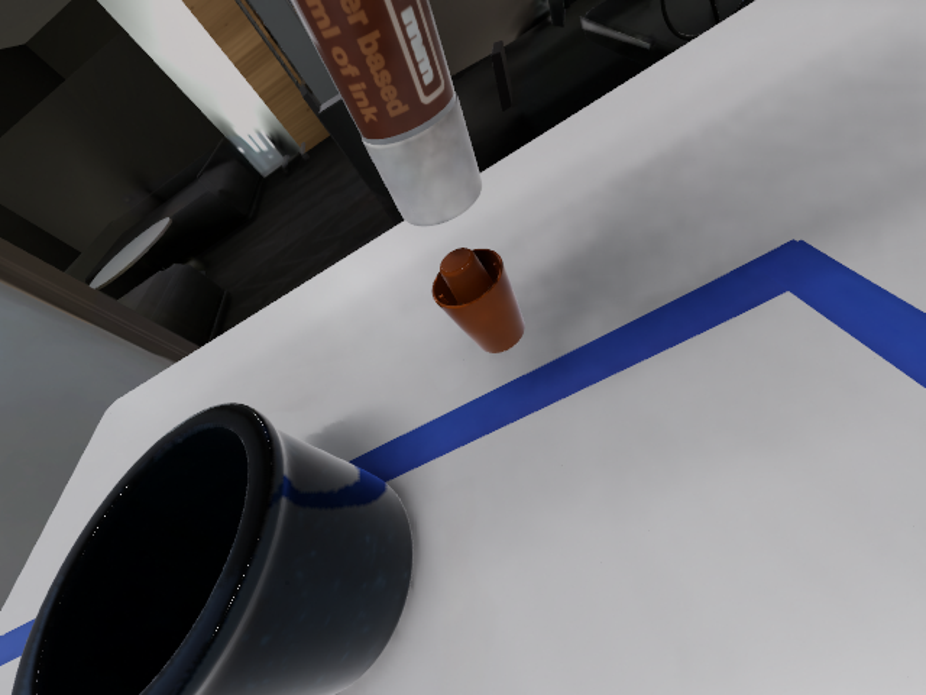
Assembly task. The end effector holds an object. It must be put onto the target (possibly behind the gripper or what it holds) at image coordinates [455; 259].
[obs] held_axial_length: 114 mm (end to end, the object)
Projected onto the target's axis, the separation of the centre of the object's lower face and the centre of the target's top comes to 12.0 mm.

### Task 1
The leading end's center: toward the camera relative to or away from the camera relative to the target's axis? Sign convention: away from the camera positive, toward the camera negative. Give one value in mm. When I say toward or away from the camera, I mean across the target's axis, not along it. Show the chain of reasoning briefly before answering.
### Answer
Leading end at (441, 197), target at (455, 259)
Gap along the axis ≈ 12.0 mm
Pushed straight on, it lands at (465, 241)
Its miss has a component of 9.8 px away from the camera
Scale that way ≈ 2.49 px/mm
Offset = 9.8 / 2.49 = 3.9 mm
So: 3.9

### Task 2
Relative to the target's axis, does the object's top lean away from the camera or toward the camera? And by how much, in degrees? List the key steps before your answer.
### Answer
Leading end at (441, 197)
20 mm back along its center line: (397, 90)
If it were straight, that would be at (383, 95)
The difference has a component of 2.6 px toward the camera
At about 1.48 px/mm, that's 2.6 / 1.48 = 1.8 mm
Its top leans asin(1.8 / 20) = 5° that way, so its leading end points away from the camera
So: Toward, 5 deg

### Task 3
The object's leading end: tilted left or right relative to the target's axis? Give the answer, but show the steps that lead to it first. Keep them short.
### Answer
Leading end at (441, 197)
20 mm back along its center line: (397, 90)
If it were straight, that would be at (383, 95)
The difference has a component of 14.5 px right
At about 6.25 px/mm, that's 14.5 / 6.25 = 2.3 mm
Its top leans asin(2.3 / 20) = 7° that way, so its leading end points left
So: Left

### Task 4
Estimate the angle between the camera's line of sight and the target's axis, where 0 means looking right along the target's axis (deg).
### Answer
56 deg

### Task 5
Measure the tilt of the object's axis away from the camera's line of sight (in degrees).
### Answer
60 deg
